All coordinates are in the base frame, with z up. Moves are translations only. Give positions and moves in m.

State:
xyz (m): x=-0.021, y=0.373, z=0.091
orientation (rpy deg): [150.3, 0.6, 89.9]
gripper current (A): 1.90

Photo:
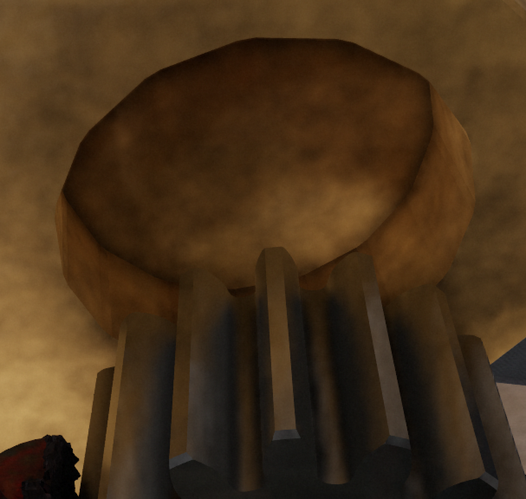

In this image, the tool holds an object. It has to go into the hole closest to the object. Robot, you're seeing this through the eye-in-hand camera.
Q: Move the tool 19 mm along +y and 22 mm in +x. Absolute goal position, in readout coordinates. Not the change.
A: x=0.001, y=0.392, z=0.091
